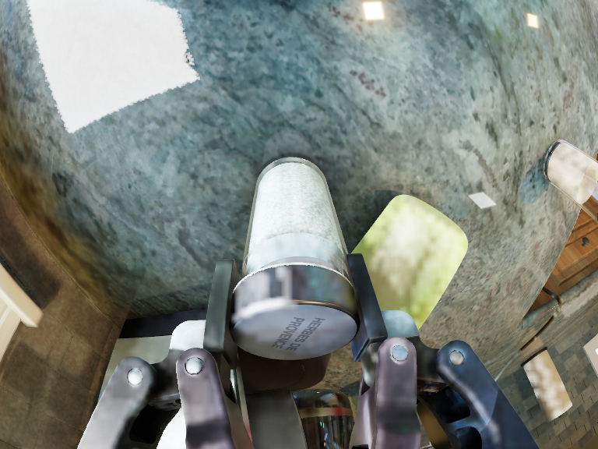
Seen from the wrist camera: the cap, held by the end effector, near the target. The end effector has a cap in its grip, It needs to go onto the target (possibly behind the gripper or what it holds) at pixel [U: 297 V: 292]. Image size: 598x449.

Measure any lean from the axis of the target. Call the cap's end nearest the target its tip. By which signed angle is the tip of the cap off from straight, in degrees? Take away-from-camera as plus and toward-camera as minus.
-3°
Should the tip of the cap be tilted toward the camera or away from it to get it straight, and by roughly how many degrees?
Away from the camera, 3°
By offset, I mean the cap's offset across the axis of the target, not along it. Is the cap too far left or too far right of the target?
left
